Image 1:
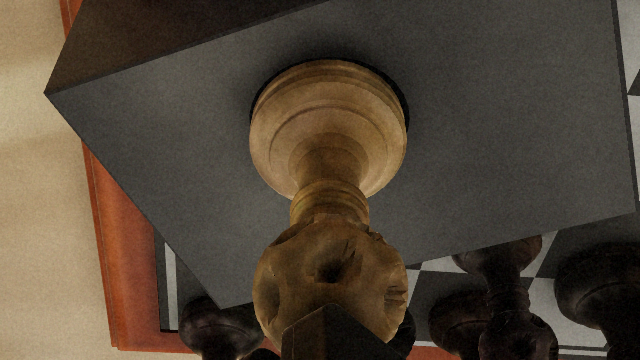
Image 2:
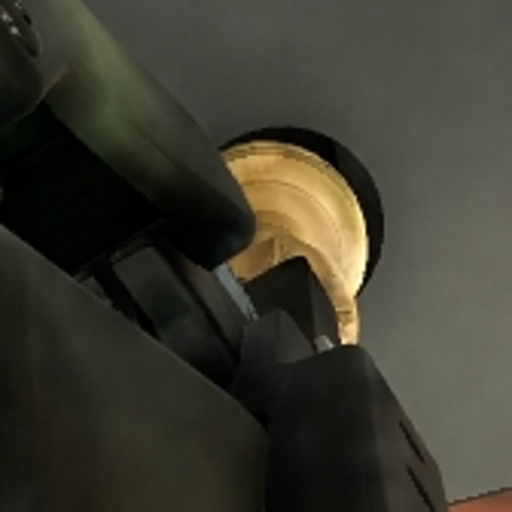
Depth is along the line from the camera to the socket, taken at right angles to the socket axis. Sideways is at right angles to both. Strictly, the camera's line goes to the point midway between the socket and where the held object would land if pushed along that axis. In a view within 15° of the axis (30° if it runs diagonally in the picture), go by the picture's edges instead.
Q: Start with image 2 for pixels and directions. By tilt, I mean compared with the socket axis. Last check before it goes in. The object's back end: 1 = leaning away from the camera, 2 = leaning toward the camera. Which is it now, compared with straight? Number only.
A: 2
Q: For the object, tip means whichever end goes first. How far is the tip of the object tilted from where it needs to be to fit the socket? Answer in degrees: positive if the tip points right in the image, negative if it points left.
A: +6°
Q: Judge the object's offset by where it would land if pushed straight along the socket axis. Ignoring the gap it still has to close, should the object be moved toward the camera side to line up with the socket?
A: No
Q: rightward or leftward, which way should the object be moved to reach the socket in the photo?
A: rightward
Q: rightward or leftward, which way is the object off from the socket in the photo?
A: leftward
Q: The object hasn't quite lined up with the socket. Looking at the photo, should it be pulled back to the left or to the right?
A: It should be pulled back to the right.
